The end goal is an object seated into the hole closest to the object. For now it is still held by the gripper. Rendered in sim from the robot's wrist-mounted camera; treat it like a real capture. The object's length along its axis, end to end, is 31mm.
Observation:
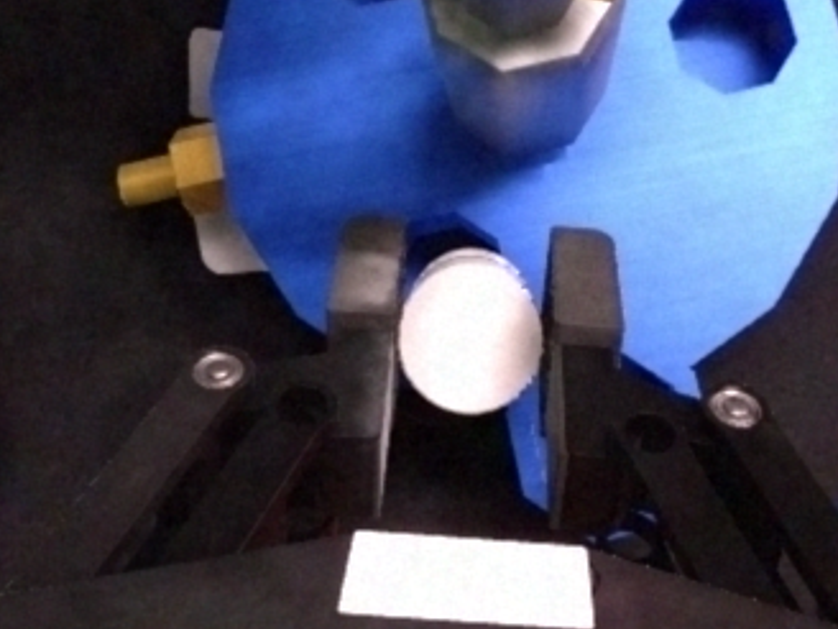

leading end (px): x=470, y=310
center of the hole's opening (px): x=442, y=277
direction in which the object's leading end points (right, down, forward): [0.02, 0.08, 1.00]
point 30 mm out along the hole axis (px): x=424, y=258

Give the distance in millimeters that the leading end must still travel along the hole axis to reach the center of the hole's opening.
Can't tell exactly when looking along the axis: about 0 to 5 mm. A side view would help.
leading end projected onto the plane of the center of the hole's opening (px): x=471, y=310
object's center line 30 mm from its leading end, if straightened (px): x=457, y=297

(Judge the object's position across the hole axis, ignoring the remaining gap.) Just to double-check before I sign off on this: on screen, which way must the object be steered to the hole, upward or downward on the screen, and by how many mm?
Upward, 5 mm

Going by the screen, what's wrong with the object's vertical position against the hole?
It's low

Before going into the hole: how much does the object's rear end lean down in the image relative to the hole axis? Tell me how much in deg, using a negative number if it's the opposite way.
9.2

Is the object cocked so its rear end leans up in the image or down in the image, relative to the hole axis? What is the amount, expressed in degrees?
down, 9.2 deg

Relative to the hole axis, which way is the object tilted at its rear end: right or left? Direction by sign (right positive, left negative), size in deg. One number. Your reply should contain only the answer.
3.1

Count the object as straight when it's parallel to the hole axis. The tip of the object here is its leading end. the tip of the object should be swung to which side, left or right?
right
